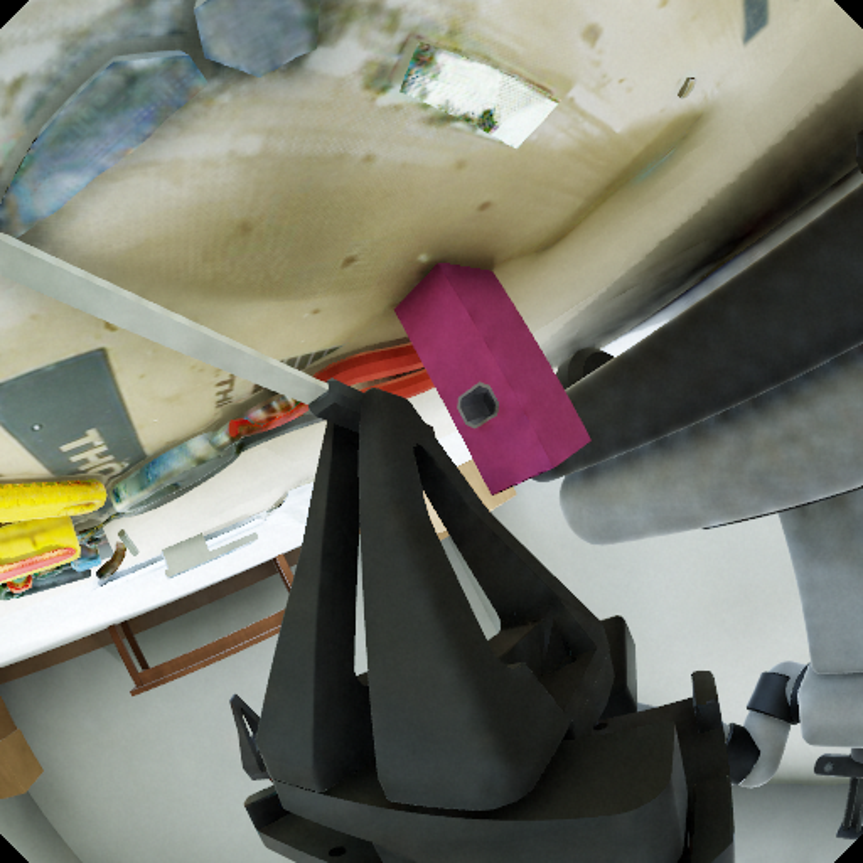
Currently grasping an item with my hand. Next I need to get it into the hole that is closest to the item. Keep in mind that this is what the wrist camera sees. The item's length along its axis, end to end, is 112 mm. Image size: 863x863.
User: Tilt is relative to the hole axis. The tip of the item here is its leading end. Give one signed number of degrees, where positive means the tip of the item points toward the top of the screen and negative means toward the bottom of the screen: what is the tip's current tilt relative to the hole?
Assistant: -26
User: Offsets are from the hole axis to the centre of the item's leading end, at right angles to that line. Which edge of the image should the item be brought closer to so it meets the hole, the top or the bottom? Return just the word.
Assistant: top
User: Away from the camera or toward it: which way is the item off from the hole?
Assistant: away
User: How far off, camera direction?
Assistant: 4.3 mm too far from the camera.
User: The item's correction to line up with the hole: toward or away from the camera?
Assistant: Toward
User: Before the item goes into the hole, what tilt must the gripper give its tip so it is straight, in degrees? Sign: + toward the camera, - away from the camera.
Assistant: +13°
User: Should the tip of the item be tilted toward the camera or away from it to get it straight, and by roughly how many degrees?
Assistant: Toward the camera, 13°
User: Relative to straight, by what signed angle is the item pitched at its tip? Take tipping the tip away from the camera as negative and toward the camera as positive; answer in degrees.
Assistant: -13°
